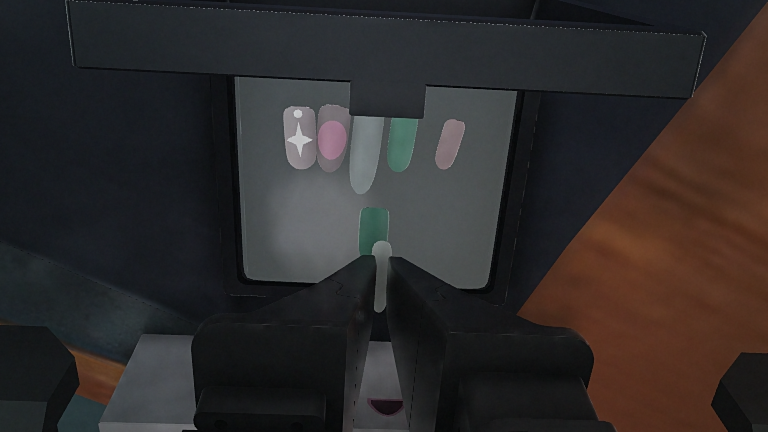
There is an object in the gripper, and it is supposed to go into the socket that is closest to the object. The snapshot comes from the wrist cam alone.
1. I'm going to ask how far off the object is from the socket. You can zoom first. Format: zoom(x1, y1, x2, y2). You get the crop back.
zoom(270, 182, 520, 432)
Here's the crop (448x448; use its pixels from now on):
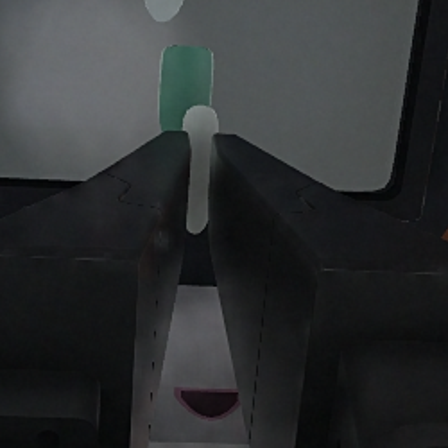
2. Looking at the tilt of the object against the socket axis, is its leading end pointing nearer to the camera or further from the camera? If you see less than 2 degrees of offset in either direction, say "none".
nearer
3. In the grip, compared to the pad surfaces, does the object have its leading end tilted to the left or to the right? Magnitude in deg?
0.1 degrees right
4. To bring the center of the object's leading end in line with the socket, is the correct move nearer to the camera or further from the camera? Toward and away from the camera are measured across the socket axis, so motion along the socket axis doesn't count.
nearer
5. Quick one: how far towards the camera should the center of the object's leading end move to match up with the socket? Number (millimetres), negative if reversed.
5
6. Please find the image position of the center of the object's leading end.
(194, 232)
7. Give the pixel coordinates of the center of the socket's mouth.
(210, 404)
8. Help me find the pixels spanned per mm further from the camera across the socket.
4.1
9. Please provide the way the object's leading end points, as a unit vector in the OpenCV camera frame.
[-0.05, 0.98, 0.20]
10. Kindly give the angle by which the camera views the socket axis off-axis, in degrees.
46.5
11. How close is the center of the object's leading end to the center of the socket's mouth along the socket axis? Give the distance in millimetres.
33 mm
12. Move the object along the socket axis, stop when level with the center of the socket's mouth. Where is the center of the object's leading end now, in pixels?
(184, 383)
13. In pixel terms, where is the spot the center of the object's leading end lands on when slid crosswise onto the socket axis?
(222, 252)
